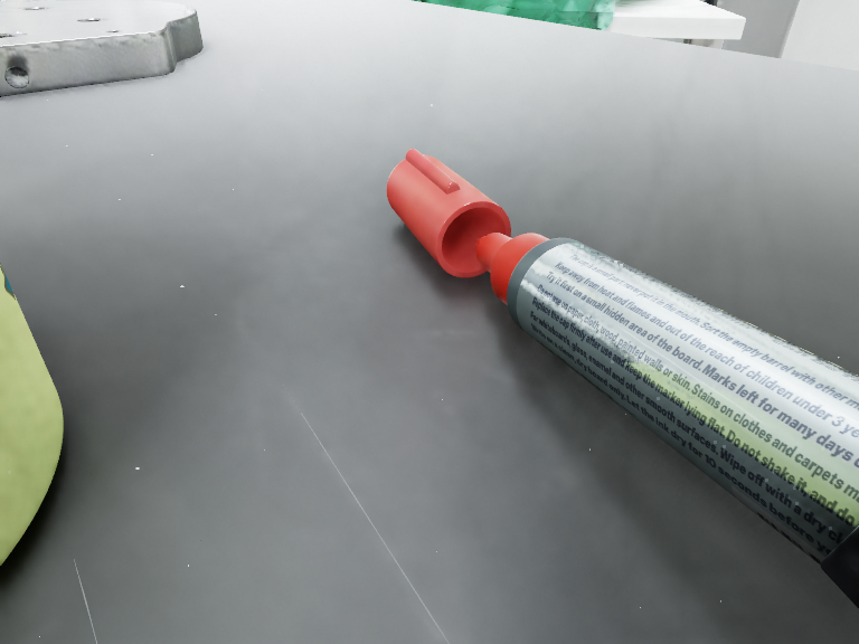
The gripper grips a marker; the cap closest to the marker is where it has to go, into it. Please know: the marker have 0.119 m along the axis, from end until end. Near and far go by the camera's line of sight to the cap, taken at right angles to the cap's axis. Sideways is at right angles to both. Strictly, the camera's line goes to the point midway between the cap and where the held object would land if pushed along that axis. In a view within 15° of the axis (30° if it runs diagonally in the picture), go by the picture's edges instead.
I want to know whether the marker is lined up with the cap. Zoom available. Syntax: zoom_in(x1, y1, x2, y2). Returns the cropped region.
zoom_in(400, 150, 580, 330)
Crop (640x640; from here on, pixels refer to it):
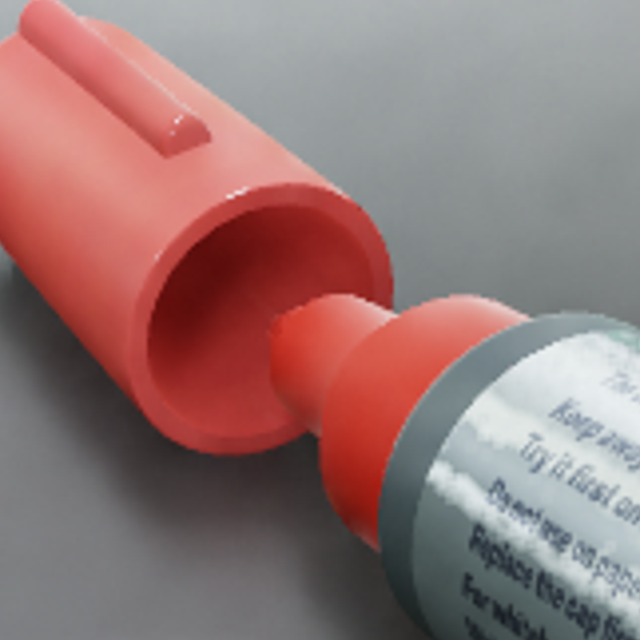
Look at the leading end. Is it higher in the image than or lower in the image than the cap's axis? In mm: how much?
0.5 mm higher
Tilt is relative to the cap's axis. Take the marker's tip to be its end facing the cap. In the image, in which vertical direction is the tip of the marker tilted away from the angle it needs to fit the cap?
Down
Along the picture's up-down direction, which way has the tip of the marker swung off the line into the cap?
Downward
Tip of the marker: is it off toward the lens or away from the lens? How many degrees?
Away from the lens, 5.1°
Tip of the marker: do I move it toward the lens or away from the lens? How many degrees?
Toward the lens, 5.1°
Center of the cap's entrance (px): [263, 324]
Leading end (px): [278, 326]
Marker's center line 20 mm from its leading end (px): [456, 438]
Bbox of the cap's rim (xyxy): [147, 204, 374, 436]
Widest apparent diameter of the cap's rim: 253 px
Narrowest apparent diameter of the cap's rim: 199 px
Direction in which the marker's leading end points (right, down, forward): [-0.39, -0.40, 0.83]
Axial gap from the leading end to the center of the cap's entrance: 1.5 mm
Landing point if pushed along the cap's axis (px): [266, 316]
